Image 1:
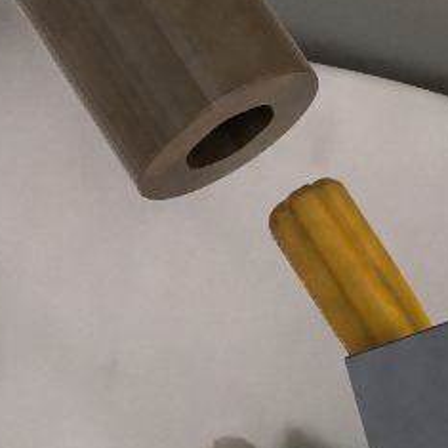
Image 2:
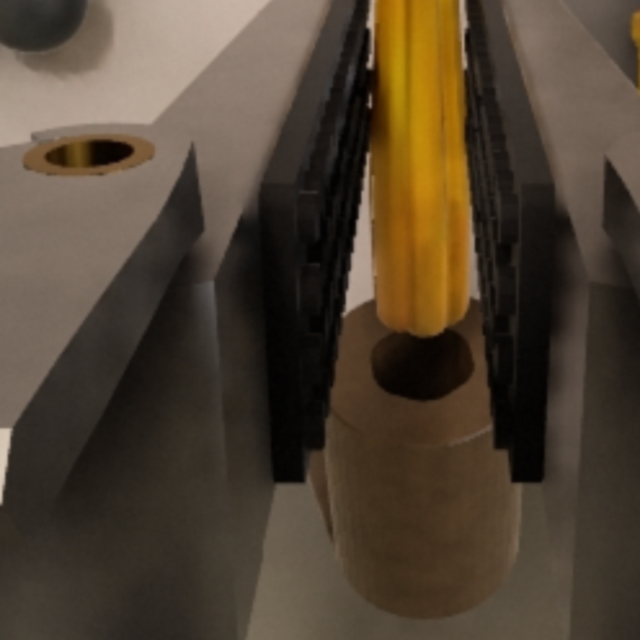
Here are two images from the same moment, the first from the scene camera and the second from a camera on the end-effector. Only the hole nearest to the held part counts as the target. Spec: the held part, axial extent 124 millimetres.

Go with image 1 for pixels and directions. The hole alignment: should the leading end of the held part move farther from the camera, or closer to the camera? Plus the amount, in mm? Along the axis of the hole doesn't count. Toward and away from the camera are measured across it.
Farther, 1.0 mm
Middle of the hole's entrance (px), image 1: [230, 137]
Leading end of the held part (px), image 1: [298, 196]
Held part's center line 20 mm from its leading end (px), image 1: [373, 311]
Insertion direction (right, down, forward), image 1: [-0.54, -0.79, 0.29]
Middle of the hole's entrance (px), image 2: [422, 361]
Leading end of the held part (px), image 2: [421, 312]
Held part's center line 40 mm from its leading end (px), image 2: [417, 56]
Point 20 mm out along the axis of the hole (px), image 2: [419, 257]
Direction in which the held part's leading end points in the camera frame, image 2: [0.00, 0.79, 0.62]
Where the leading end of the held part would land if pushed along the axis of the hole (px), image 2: [423, 379]
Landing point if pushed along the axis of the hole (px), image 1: [248, 122]
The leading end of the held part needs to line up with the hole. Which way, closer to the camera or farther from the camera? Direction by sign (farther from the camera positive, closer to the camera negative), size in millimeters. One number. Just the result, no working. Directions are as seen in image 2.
+3.5
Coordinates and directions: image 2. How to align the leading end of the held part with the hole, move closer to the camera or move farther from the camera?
Farther
